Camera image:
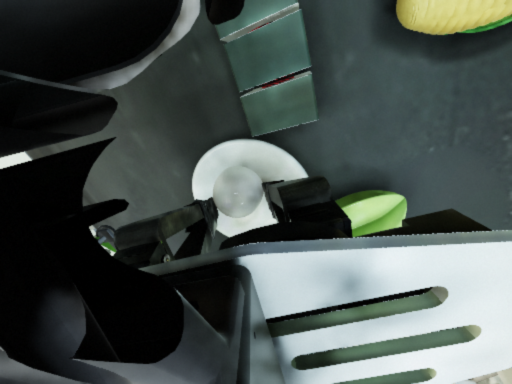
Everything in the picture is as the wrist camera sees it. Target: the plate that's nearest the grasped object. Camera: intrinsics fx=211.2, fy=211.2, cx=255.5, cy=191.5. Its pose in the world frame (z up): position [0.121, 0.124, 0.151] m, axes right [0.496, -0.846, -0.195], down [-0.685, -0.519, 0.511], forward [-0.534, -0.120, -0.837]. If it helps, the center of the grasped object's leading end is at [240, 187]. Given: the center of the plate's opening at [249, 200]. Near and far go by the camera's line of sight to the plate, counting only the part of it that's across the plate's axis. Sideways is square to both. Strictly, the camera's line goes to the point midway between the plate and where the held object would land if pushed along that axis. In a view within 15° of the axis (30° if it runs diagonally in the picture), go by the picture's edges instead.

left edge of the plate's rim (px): [198, 176]
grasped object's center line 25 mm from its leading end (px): [231, 205]
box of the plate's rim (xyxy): [197, 148, 305, 241]
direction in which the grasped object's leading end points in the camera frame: [0.16, -0.51, 0.84]
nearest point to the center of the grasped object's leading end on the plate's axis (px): [248, 201]
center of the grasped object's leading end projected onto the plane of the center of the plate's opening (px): [240, 186]
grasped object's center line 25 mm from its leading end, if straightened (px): [230, 205]

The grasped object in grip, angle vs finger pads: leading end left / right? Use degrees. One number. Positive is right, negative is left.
12

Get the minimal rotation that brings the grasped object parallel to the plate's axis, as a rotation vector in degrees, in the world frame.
[-1, -1, 0]

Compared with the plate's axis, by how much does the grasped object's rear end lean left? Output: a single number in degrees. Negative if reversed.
-2

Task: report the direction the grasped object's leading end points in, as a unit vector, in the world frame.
[-0.02, 0.03, -1.00]

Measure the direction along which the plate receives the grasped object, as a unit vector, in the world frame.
[0.00, 0.00, -1.00]

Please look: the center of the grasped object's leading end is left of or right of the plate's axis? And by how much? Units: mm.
left, 10.6 mm

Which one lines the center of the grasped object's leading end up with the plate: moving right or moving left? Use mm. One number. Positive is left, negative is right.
-10.6

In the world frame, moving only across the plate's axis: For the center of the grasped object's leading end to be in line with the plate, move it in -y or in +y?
-y

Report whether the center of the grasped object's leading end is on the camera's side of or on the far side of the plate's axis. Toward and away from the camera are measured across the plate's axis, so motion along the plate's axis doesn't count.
camera's side

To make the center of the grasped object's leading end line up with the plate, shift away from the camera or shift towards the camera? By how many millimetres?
away, 8.2 mm

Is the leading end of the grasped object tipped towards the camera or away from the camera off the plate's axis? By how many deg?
away, 1°

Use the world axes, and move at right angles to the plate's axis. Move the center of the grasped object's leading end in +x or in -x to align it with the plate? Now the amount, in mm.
-x, 6.6 mm
